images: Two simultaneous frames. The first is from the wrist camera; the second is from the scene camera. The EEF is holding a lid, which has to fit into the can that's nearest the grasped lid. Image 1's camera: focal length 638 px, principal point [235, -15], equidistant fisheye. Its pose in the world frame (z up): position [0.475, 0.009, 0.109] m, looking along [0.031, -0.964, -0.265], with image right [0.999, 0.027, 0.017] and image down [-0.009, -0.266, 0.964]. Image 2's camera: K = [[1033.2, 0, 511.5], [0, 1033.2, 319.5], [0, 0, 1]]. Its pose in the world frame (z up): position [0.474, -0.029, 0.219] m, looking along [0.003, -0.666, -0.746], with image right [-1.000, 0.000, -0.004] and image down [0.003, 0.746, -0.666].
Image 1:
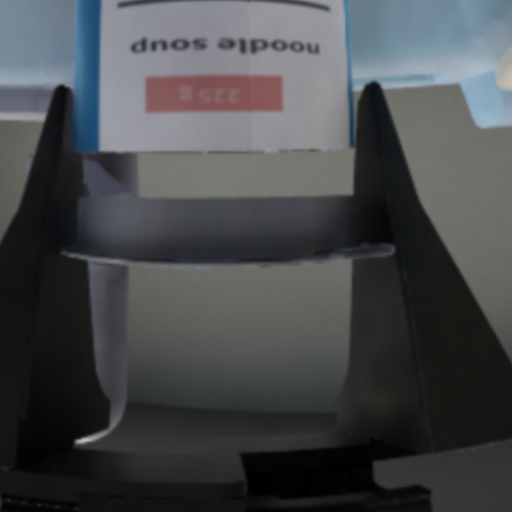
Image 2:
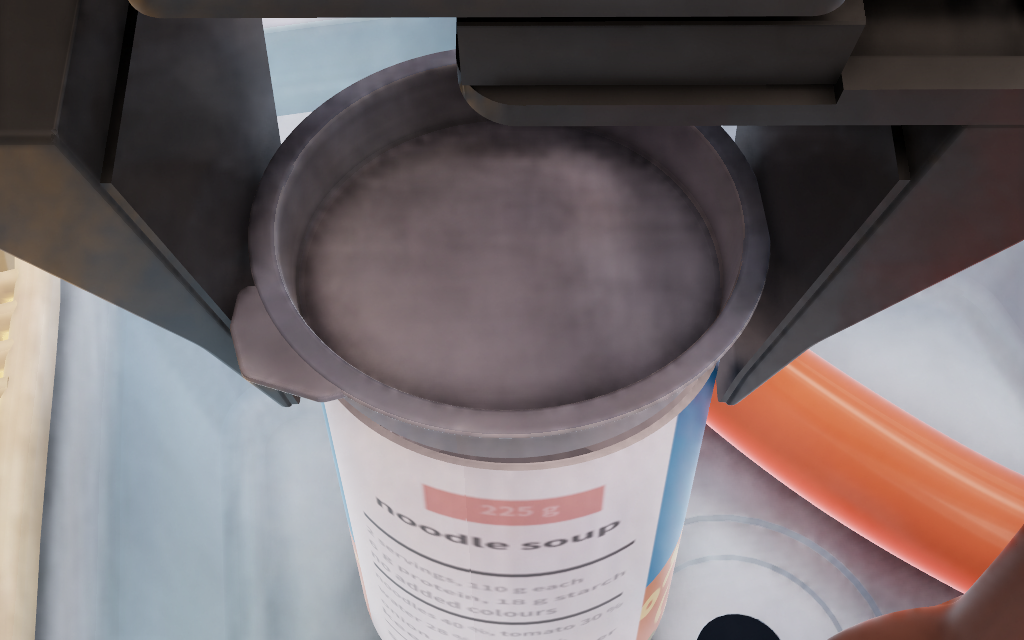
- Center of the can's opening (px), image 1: [213, 152]
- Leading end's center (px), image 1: [218, 200]
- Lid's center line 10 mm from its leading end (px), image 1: [218, 246]
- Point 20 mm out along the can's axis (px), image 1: [215, 240]
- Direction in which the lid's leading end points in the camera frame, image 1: [-0.02, -0.94, 0.35]
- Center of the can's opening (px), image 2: [515, 294]
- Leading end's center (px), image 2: [509, 269]
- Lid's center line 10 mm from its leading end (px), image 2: [509, 219]
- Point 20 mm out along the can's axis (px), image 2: [515, 191]
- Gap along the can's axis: 10.4 mm
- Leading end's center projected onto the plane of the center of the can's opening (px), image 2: [510, 319]
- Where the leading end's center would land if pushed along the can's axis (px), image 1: [217, 152]
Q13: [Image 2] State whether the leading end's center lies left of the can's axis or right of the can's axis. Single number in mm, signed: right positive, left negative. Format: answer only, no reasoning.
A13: -0.8
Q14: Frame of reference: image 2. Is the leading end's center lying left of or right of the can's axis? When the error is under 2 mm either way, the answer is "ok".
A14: ok
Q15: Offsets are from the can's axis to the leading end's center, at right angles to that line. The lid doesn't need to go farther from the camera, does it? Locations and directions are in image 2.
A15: Yes, it does.
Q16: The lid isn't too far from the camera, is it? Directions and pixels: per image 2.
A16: No, it isn't.
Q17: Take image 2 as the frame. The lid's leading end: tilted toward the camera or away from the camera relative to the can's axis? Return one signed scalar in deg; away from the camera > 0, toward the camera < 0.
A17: 5
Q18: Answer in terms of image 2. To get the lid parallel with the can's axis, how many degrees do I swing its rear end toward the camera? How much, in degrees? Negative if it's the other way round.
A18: -5
